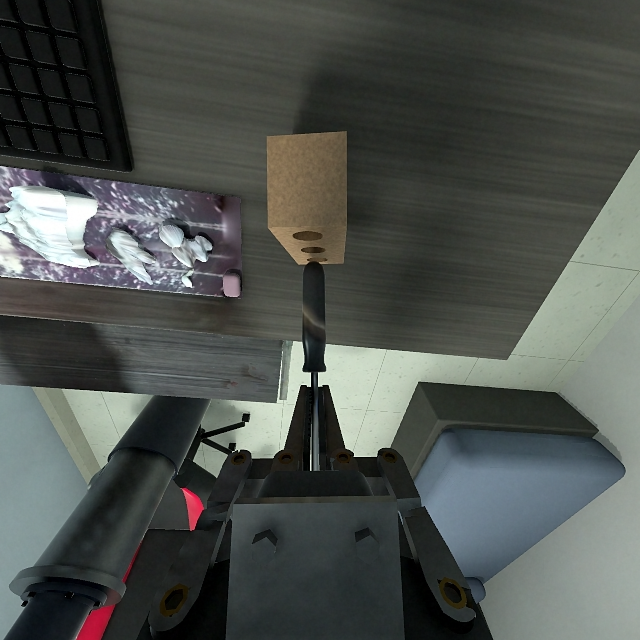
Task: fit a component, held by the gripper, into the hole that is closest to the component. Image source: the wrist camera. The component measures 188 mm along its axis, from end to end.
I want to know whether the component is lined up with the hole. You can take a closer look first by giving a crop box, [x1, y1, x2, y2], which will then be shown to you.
[260, 220, 390, 350]
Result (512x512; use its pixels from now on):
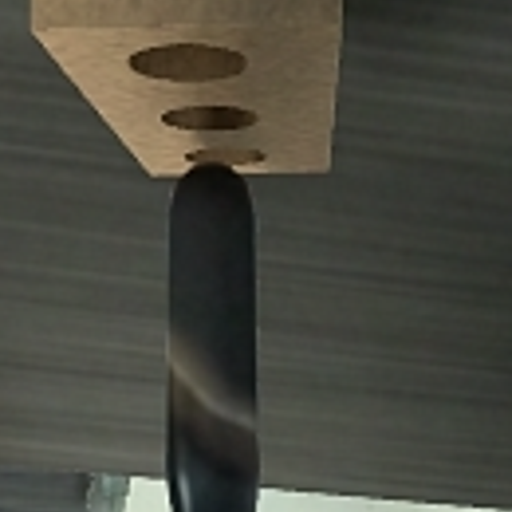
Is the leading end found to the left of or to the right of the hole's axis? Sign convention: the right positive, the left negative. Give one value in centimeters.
0.01
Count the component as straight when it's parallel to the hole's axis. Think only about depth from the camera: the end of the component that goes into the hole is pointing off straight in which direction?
Away from the camera
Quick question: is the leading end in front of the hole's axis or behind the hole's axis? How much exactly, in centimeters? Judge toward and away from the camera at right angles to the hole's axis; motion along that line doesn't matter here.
Can't tell exactly from this view: probably between 0.00 cm and 1.40 cm behind. A closer look or another angle would help.
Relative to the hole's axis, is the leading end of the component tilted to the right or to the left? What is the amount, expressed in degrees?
0°
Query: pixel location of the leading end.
(211, 167)
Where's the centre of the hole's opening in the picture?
(210, 119)
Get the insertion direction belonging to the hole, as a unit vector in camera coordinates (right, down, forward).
[-0.01, -1.00, -0.03]
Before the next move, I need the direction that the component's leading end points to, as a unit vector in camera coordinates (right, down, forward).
[-0.01, -0.97, 0.24]
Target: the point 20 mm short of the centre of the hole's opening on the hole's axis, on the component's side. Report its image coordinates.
(211, 218)
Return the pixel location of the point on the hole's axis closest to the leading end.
(210, 161)
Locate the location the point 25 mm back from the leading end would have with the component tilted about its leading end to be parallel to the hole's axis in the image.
(212, 288)
